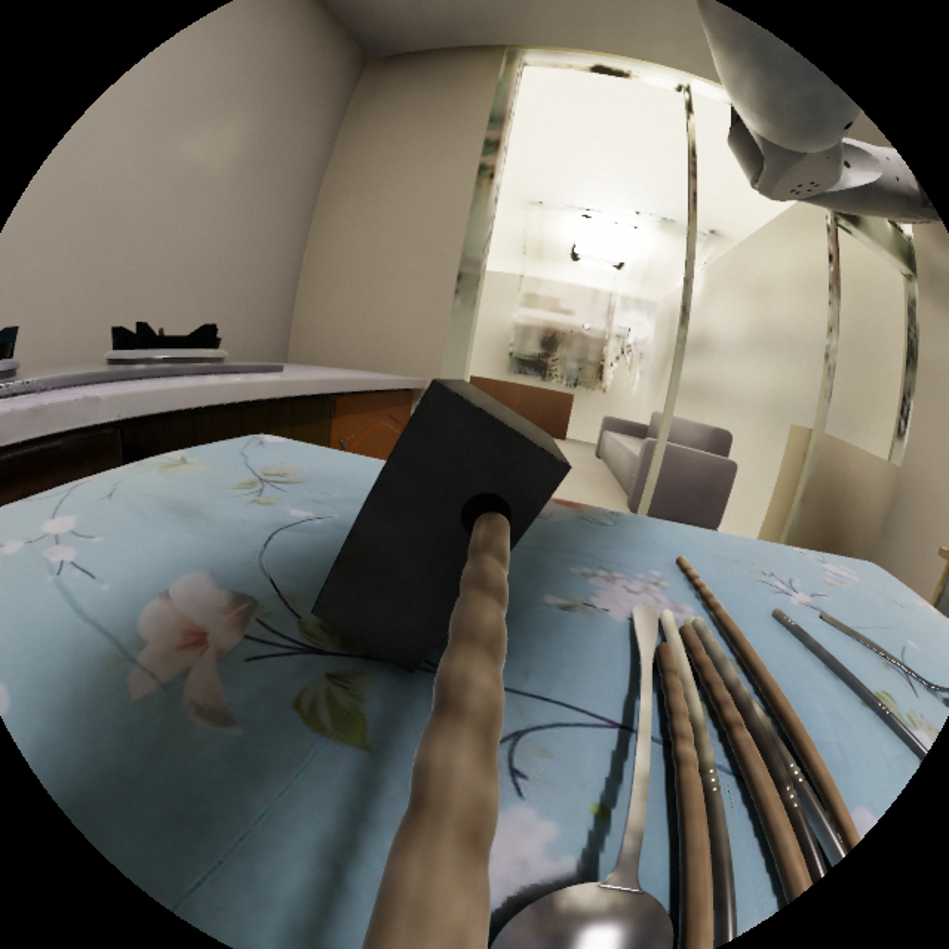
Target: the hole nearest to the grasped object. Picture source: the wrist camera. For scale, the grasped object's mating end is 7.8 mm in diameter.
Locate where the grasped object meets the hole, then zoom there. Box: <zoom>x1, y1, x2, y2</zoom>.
<zoom>400, 450, 550, 600</zoom>
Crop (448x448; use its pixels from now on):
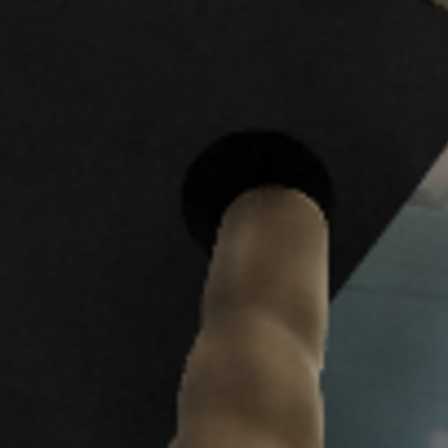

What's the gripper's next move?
Shift the grasped object 2.8 mm farther from the camera. Then guide it straight in.

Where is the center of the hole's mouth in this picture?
x=257, y=202

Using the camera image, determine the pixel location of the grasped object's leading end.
x=274, y=230

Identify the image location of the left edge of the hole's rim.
x=180, y=189

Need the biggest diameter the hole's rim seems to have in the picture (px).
156 px

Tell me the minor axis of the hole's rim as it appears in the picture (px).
143 px

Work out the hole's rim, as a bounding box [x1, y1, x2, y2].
[180, 129, 335, 272]

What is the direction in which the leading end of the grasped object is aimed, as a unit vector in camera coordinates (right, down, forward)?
[0.10, -0.26, 0.96]

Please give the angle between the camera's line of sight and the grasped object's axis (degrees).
23°

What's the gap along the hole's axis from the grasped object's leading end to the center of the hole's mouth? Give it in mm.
11.8 mm

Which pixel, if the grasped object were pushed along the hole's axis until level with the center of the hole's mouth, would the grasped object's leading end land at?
x=282, y=175

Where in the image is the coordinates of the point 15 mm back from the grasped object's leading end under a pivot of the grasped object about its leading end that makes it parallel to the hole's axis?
x=259, y=326
